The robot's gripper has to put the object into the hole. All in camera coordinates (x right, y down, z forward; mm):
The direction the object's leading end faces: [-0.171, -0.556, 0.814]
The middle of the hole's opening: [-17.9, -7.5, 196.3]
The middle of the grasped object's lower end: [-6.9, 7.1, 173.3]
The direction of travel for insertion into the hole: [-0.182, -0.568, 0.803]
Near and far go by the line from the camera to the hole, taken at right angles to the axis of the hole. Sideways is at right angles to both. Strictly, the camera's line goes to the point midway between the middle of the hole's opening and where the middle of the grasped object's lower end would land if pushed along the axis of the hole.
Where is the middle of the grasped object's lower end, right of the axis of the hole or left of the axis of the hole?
right

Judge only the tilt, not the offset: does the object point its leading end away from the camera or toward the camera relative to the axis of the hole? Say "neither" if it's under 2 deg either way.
neither

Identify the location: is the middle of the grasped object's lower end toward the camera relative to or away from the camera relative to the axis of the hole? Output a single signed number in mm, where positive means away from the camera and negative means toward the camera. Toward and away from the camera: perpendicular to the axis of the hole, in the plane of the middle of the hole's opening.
-1
